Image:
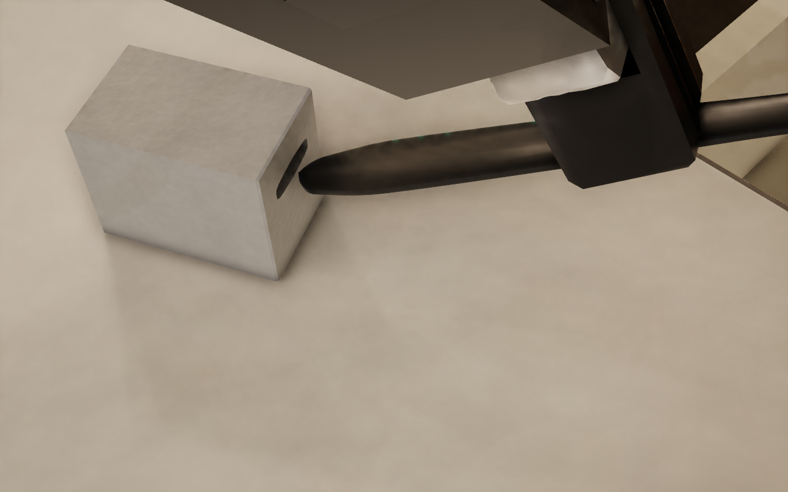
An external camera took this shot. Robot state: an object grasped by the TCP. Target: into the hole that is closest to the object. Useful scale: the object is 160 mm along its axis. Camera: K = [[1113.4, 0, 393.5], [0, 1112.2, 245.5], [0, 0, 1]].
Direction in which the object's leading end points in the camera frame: [-0.89, 0.09, 0.45]

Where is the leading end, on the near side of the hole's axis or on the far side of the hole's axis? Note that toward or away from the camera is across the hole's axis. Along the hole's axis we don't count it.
Far side
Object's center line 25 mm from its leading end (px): [420, 161]
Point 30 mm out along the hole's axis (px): [443, 207]
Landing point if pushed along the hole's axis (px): [293, 175]
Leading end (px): [301, 178]

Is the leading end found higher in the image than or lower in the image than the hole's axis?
Lower

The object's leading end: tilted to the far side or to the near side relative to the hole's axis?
Far side
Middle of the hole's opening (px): [292, 168]

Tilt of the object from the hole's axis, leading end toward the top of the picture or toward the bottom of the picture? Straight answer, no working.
Down

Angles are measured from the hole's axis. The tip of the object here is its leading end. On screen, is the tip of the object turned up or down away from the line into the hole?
down
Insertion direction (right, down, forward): [-0.94, -0.25, 0.24]
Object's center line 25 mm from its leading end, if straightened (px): [426, 210]
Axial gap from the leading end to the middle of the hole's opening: 1.7 mm
